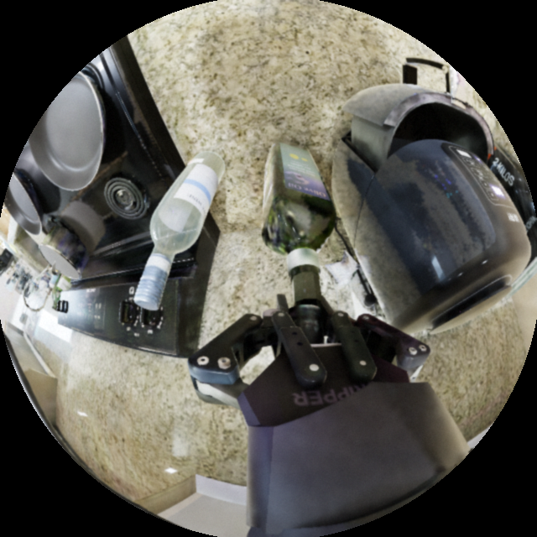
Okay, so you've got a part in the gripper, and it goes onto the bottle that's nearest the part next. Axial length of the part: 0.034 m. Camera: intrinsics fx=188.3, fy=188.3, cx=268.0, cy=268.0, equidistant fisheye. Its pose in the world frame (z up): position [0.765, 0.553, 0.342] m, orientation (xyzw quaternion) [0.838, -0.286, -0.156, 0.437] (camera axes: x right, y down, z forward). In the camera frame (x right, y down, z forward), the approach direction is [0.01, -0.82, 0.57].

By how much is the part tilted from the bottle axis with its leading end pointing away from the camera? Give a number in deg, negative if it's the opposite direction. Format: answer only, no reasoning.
3
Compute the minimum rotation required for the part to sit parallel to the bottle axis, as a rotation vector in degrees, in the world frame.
[2, -2, 0]
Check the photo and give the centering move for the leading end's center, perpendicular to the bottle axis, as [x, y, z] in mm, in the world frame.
[4.1, -2.2, 0.0]
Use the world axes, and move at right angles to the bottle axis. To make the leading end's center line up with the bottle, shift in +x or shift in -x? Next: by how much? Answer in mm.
+x, 4.1 mm
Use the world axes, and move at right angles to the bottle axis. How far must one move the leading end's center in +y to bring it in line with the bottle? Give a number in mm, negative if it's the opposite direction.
-2.2
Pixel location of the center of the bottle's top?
[307, 304]
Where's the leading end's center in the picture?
[302, 312]
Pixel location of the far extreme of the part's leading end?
[303, 319]
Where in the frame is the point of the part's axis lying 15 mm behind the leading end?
[304, 329]
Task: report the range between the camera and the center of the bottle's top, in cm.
16.3 cm
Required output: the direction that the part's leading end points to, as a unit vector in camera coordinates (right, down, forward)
[0.01, -0.79, 0.61]
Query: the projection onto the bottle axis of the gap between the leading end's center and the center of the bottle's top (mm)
7.2 mm
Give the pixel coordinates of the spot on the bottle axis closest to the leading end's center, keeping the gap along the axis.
[308, 312]
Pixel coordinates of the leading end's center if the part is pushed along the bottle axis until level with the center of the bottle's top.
[302, 304]
